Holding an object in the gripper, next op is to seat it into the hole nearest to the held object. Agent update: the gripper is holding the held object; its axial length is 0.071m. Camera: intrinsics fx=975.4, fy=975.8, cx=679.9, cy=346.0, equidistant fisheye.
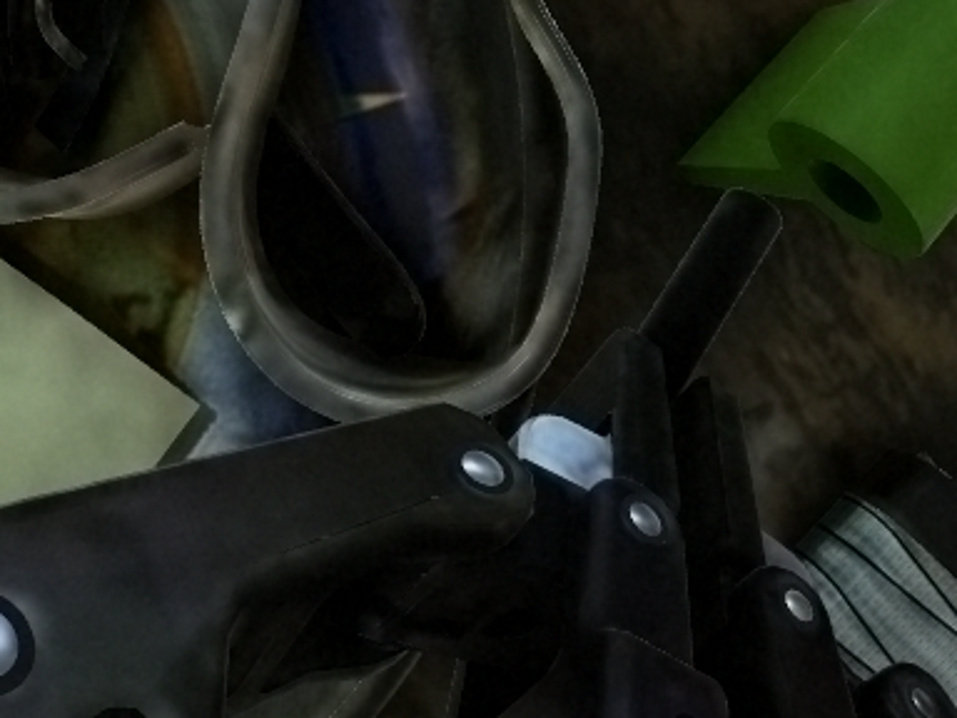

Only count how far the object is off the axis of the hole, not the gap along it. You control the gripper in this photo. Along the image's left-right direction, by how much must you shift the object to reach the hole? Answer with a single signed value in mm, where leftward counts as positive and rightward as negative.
-9.0 mm

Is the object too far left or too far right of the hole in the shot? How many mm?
Left, 9.0 mm

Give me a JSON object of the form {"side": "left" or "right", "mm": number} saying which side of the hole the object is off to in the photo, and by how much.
{"side": "left", "mm": 9.0}

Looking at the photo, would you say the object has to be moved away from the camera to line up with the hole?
Yes

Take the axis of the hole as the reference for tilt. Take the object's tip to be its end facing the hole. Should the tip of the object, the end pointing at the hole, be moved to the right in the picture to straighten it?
Yes
